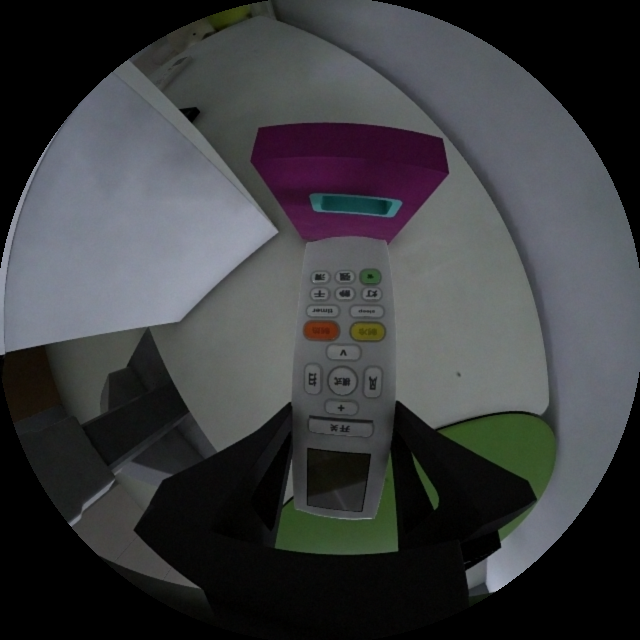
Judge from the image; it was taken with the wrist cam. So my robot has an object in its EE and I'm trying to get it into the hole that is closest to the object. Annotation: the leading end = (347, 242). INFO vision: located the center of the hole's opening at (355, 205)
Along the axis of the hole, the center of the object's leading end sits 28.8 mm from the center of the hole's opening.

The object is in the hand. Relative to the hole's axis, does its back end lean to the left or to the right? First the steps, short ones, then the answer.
Leading end at (347, 242)
50 mm back along its center line: (346, 344)
If it were straight, that would be at (340, 342)
The difference has a component of 6.1 px to the right
At about 2.06 px/mm, that's 6.1 / 2.06 = 3.0 mm
Its back end leans asin(3.0 / 50) = 3° that way, so its leading end points to the left
Answer: Right
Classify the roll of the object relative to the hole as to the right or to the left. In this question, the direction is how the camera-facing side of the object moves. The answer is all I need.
Left
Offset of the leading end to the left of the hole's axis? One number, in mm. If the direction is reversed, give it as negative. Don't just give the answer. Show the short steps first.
Leading end at (347, 242), hole at (355, 205)
Gap along the axis ≈ 28.8 mm
Pushed straight in, it lands at (349, 192)
Its miss has a component of 5.8 px to the left
Scale that way ≈ 1.78 px/mm
Offset = 5.8 / 1.78 = 3.3 mm
Answer: 3.3
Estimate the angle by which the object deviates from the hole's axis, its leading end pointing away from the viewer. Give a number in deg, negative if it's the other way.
8
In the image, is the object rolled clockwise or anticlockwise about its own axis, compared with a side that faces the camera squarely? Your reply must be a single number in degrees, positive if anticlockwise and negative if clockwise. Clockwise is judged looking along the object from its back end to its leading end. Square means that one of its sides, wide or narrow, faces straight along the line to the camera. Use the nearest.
5
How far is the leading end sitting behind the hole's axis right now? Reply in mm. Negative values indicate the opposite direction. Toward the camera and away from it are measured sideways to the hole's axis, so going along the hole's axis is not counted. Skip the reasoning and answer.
-16.6
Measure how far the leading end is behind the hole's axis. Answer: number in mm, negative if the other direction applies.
-16.6
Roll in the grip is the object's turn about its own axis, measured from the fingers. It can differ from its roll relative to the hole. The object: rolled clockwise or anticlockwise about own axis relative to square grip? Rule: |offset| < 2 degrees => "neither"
Anticlockwise
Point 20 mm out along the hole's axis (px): (353, 236)
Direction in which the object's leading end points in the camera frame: [0.03, -1.00, 0.06]
